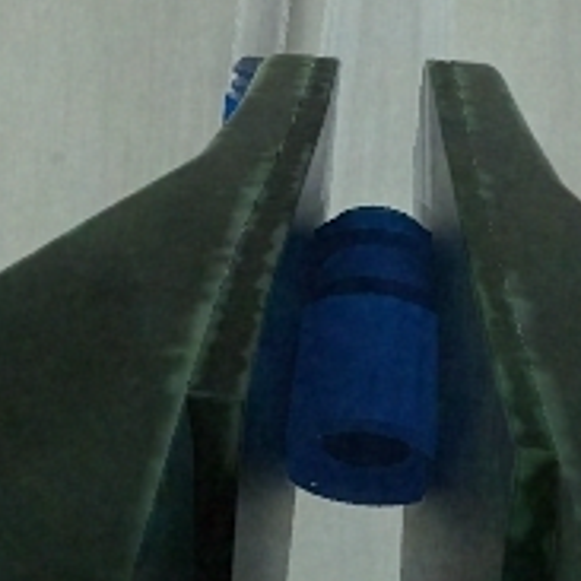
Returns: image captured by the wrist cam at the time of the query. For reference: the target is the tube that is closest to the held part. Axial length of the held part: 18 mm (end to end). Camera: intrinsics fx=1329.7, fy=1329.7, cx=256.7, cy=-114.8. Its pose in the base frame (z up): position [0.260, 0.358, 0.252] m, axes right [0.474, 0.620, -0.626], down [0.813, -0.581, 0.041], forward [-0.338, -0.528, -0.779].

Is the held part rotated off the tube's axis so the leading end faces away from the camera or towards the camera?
towards
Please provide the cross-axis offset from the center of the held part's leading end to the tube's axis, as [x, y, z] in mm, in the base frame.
[0.1, -0.4, -0.1]
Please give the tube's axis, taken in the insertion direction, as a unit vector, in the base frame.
[-0.69, -0.01, -0.73]
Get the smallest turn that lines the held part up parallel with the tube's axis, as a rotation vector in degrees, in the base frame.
[-2, -4, 2]
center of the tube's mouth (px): (374, 231)
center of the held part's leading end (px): (376, 235)
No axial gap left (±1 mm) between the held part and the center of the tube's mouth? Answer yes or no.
yes
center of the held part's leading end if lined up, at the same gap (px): (374, 239)
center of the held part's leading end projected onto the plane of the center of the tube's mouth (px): (376, 228)
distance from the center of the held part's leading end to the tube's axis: 0 mm
